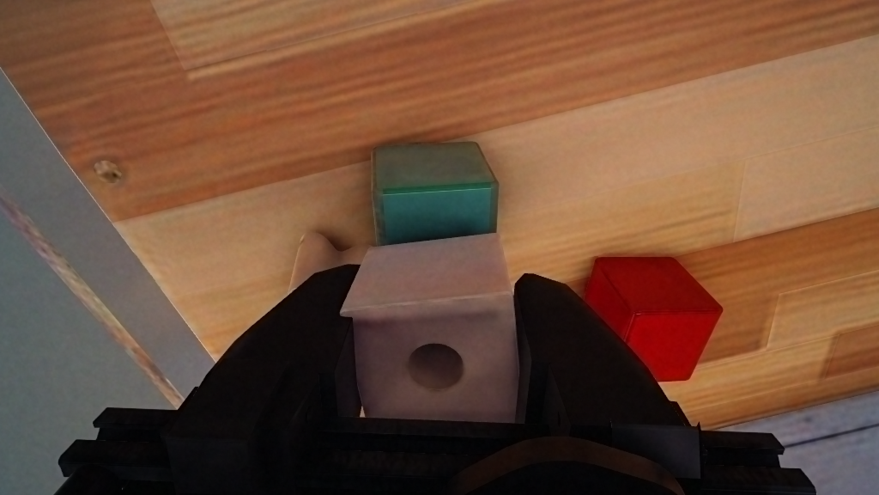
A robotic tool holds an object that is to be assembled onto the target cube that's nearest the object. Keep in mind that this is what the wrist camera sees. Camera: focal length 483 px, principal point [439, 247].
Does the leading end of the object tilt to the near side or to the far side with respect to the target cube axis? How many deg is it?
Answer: Far side, 11°
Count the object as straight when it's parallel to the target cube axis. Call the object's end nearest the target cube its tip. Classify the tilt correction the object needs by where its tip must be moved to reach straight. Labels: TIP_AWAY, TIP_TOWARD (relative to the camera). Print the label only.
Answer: TIP_TOWARD
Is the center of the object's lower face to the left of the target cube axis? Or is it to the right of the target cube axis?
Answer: Left
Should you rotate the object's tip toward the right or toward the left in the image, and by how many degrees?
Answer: Toward the left, 7°
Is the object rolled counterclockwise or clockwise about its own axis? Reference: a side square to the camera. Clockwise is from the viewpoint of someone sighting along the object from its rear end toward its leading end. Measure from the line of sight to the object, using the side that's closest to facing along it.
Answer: Counterclockwise
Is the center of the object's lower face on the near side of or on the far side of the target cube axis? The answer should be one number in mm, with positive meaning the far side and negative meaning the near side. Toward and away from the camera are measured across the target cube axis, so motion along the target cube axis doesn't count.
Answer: +9.1
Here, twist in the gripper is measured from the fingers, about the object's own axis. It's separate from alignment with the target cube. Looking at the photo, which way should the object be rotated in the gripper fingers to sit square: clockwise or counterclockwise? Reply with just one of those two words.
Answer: clockwise
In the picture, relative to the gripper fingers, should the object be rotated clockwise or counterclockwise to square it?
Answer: It should be rotated clockwise.
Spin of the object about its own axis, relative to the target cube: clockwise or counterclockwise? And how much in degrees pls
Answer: Counterclockwise, 7°
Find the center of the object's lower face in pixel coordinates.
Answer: [441, 295]
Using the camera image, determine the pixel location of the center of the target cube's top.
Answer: [438, 242]
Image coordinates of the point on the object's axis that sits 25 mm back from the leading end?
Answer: [436, 359]
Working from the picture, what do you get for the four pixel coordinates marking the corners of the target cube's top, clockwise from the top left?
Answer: [372, 191], [500, 183], [494, 286], [382, 296]
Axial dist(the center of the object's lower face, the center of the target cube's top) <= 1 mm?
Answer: No
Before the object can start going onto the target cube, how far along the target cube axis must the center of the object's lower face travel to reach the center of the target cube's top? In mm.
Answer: 8.5 mm
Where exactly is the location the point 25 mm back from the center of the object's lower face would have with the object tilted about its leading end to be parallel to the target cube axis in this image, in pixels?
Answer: [456, 375]
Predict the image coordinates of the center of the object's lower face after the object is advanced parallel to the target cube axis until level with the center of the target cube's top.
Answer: [437, 274]
